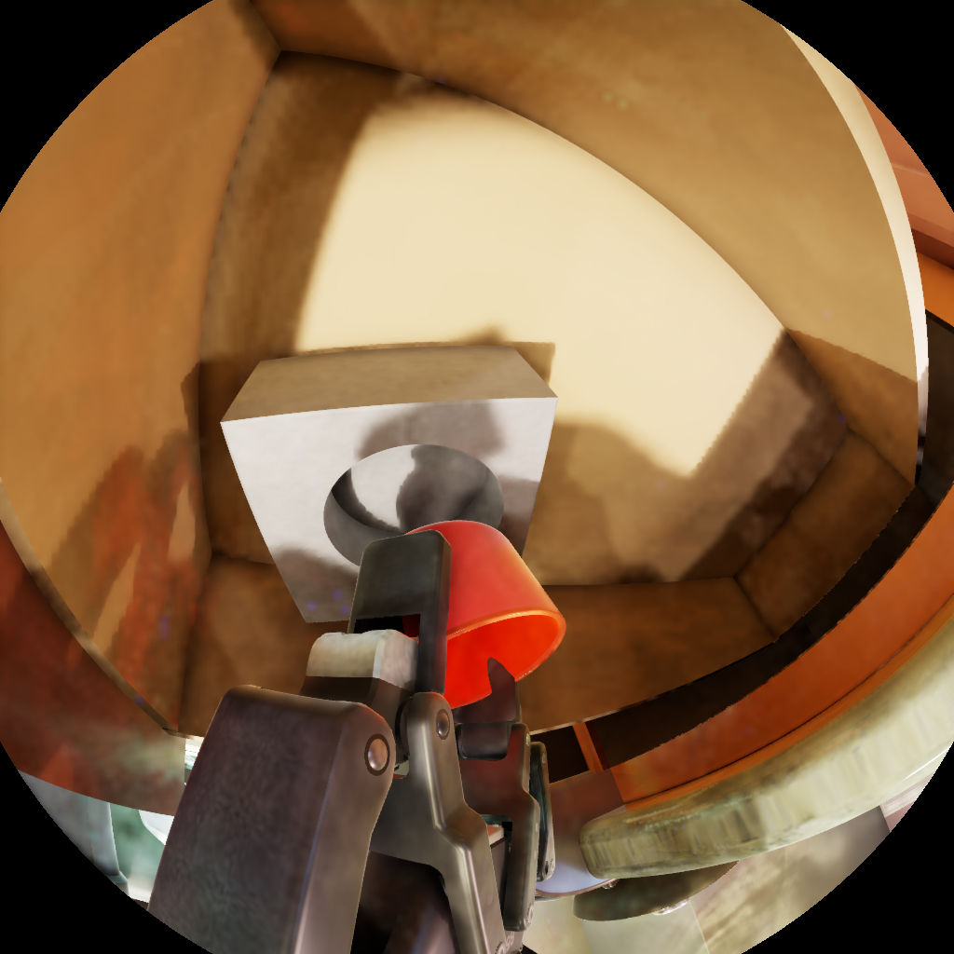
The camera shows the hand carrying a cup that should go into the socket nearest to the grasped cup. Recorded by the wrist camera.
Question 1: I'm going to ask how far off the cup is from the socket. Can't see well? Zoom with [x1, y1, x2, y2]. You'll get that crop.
[150, 330, 590, 770]
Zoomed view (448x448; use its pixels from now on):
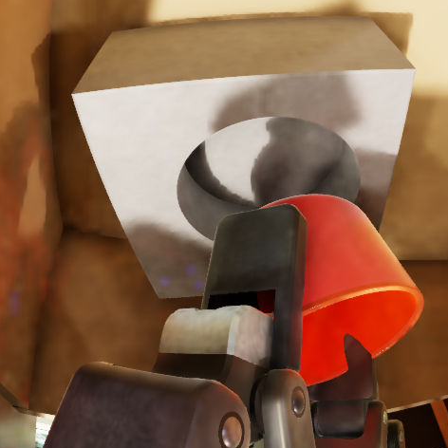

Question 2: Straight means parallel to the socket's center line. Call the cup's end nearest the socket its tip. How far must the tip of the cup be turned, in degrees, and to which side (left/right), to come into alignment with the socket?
9 degrees, right

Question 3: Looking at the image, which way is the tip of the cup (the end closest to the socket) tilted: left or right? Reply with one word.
left

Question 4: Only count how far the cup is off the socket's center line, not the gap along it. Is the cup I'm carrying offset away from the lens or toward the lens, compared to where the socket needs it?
It's offset away from the lens.

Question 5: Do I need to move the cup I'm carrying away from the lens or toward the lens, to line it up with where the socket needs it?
I need to move it toward the lens.

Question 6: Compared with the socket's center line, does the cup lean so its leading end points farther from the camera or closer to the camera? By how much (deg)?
farther, 1°

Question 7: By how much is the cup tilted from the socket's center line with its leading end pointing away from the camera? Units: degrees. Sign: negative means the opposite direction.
1

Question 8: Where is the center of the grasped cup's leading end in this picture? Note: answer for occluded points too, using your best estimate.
[289, 250]

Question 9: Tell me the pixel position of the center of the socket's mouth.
[270, 194]

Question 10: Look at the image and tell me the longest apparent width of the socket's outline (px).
185 px

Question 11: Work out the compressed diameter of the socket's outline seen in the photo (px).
132 px

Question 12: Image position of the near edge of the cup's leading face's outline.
[280, 195]

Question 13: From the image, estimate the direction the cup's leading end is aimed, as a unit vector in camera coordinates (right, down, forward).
[-0.39, -0.57, 0.72]

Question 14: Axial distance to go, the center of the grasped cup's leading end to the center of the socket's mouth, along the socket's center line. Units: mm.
10 mm

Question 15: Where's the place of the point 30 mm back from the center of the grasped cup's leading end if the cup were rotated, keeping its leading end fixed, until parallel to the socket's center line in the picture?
[308, 337]

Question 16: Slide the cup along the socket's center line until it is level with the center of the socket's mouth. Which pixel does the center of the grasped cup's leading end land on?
[285, 226]
